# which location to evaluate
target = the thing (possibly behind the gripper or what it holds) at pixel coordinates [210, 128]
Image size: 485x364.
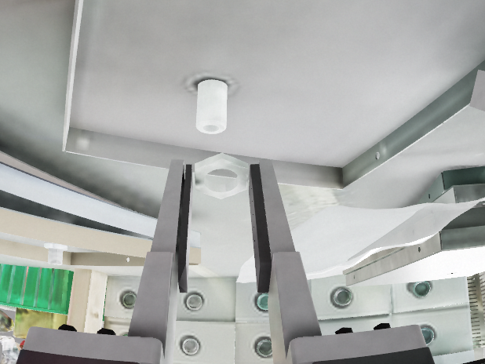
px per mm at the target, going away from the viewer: 1.2
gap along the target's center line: 19.7 mm
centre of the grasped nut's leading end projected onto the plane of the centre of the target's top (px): (222, 119)
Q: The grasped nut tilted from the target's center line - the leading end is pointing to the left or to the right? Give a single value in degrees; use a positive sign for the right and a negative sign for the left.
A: -2.2
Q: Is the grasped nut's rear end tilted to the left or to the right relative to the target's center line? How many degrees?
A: 2.2° right
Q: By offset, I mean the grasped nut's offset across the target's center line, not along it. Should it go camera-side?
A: No.
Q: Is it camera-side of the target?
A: Yes.
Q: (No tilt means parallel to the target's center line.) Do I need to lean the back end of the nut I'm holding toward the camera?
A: No.
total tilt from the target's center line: 23.9°
